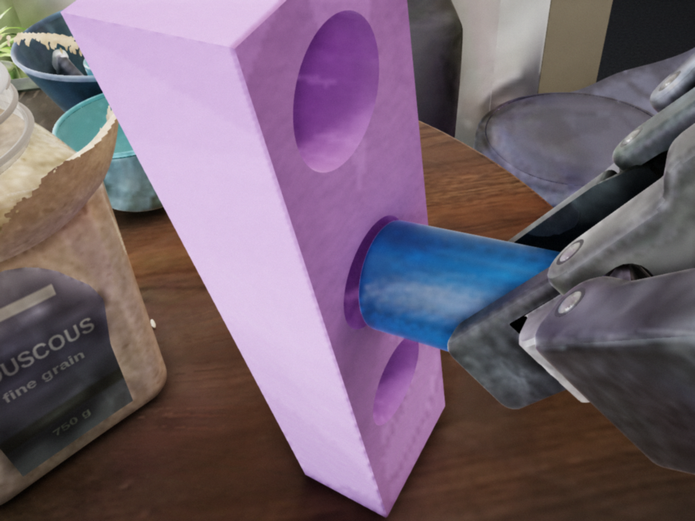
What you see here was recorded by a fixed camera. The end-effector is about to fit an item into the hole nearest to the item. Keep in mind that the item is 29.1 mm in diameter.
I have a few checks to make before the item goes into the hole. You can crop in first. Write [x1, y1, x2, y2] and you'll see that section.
[260, 130, 510, 380]
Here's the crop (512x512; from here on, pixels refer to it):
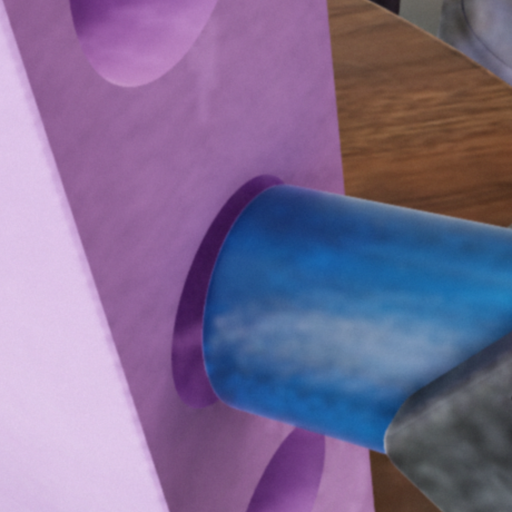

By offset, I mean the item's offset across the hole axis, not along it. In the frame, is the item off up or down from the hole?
up

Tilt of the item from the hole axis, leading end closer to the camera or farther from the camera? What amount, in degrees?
Farther, 4°

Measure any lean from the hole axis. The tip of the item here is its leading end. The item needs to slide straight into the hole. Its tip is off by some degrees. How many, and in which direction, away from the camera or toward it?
4 degrees, away from the camera.

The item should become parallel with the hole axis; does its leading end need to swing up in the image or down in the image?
Up

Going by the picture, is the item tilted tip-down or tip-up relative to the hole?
tip-down

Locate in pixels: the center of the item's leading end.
(258, 295)

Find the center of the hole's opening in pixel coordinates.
(236, 292)

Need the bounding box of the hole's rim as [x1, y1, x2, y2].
[171, 174, 293, 407]

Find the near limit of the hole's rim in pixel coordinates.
(187, 275)

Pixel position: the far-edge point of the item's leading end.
(303, 310)

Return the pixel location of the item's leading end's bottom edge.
(228, 406)

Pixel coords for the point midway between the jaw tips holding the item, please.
(494, 393)

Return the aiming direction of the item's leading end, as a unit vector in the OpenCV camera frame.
[-0.84, -0.21, 0.50]

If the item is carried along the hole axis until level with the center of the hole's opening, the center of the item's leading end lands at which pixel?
(238, 288)

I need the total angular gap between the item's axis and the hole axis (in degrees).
7°
